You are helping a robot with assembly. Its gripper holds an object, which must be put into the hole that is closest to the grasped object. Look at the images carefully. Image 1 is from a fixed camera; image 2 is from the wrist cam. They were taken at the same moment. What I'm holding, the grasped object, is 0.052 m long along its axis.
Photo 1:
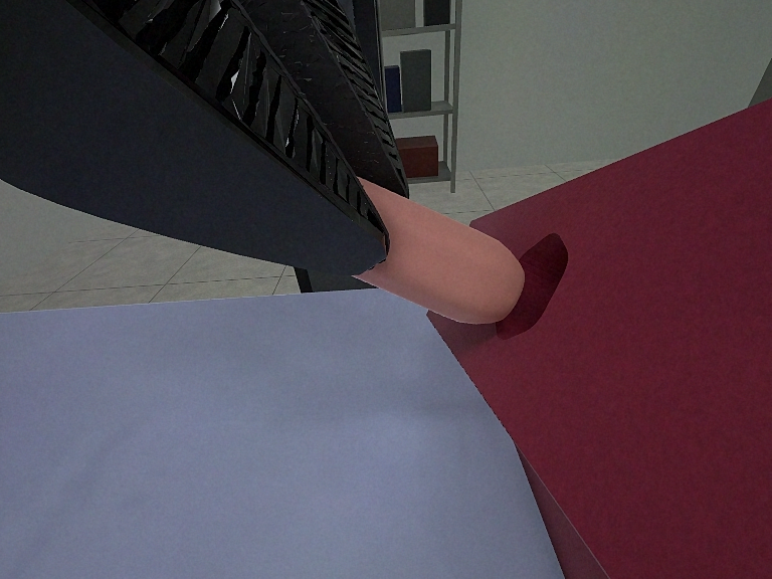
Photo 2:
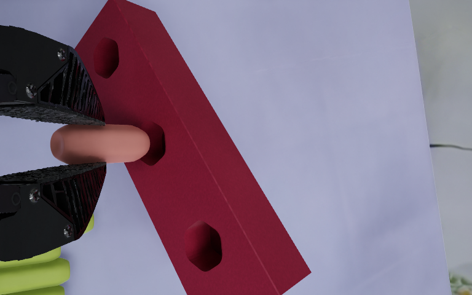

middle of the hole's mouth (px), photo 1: [526, 286]
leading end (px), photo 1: [508, 295]
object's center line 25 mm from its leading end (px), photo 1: [410, 251]
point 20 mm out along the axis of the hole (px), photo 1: [445, 249]
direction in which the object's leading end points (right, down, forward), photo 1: [0.92, 0.40, 0.04]
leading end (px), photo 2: [142, 143]
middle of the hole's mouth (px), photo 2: [149, 143]
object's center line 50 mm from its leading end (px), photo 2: [61, 144]
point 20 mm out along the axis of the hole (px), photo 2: [122, 143]
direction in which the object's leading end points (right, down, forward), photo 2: [0.57, -0.02, 0.82]
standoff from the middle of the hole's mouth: 0.18 cm
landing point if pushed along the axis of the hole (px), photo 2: [144, 143]
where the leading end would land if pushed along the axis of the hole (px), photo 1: [515, 298]
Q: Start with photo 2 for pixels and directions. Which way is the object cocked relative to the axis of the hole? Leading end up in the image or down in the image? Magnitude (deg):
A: up, 1 degree
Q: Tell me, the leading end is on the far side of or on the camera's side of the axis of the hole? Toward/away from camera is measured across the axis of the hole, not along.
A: far side
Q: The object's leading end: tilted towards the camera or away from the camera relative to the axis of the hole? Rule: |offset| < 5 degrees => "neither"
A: neither
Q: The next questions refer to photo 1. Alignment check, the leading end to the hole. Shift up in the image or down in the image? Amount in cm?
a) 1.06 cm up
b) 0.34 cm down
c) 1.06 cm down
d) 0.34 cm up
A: d
